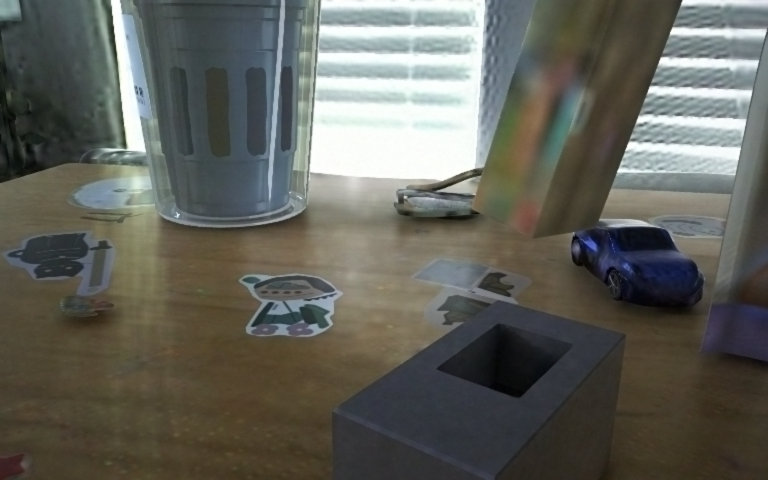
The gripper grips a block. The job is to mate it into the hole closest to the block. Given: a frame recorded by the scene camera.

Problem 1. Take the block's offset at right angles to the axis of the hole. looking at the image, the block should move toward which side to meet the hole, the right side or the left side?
the left side
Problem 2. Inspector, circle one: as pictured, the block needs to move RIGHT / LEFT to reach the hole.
Left
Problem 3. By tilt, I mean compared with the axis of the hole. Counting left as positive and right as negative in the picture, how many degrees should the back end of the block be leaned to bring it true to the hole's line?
13.1°
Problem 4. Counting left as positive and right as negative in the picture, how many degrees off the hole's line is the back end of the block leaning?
-13.1°
